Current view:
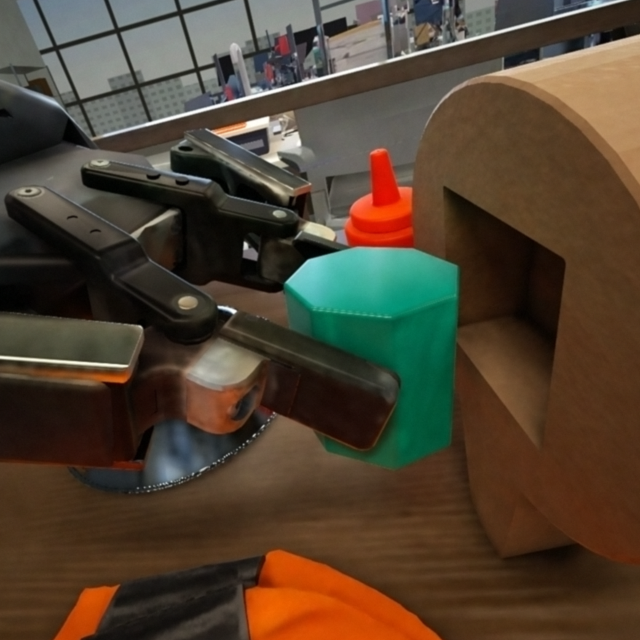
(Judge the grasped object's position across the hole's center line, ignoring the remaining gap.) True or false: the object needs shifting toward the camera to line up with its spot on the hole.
True
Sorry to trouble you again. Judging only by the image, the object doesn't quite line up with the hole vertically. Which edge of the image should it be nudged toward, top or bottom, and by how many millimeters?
Top, 9.1 mm
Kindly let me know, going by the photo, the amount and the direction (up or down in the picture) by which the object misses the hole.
Down, 9.1 mm
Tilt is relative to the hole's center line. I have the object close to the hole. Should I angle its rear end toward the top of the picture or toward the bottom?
Bottom
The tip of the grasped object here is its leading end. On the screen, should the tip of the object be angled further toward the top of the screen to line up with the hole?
Yes
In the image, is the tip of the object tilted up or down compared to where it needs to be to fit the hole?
down
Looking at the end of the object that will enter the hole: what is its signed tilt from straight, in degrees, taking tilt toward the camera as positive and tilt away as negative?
18°
